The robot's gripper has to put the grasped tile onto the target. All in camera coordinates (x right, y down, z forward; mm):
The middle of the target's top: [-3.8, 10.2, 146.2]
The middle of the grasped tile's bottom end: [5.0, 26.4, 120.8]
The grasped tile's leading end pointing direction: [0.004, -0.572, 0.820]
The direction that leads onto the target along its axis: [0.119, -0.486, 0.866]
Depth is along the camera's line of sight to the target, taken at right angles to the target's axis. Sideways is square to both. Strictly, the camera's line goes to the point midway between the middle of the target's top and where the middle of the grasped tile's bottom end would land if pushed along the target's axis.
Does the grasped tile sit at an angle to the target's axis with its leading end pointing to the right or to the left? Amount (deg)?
7 degrees left

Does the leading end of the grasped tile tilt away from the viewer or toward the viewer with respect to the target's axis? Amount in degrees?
5 degrees toward

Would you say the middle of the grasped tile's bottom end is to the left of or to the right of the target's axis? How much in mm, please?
12.5 mm right
